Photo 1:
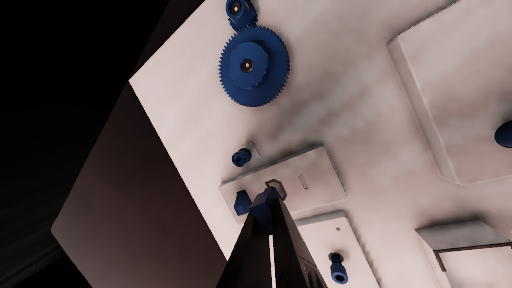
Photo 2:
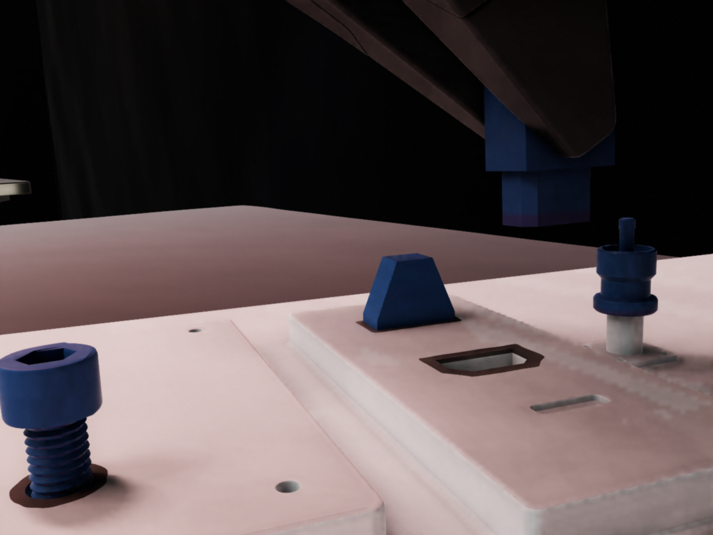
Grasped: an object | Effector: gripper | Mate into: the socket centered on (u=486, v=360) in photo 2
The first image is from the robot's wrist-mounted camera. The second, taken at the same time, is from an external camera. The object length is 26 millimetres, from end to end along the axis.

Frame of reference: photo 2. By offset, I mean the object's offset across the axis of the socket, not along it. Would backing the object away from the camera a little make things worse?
No

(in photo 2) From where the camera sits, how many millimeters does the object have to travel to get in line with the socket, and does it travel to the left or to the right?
12.2 mm, to the left
